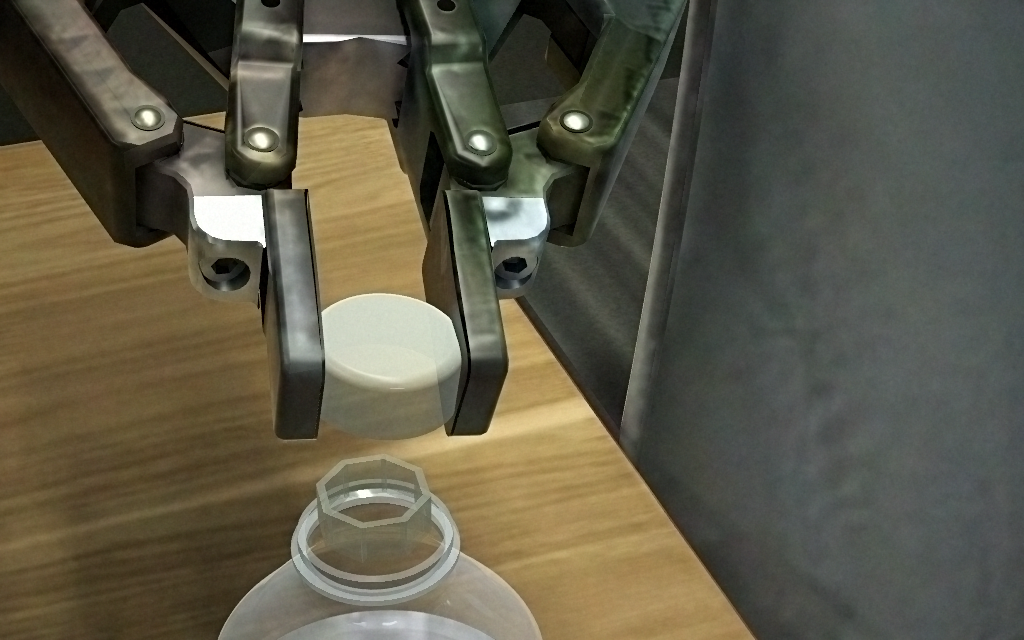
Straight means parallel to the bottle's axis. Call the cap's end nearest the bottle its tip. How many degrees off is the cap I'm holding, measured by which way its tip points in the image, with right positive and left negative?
-5.7°

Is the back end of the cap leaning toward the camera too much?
Yes

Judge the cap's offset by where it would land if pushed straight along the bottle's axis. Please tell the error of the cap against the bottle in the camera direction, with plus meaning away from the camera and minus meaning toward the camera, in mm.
-4 mm

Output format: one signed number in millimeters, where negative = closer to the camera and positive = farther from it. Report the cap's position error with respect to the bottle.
-4

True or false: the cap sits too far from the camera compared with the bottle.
False

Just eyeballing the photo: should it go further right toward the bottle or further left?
It should go further left.

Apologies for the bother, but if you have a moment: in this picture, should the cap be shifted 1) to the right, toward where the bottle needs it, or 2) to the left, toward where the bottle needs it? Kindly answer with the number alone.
2

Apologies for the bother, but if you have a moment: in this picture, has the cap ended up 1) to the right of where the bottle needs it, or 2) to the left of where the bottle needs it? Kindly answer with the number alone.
1
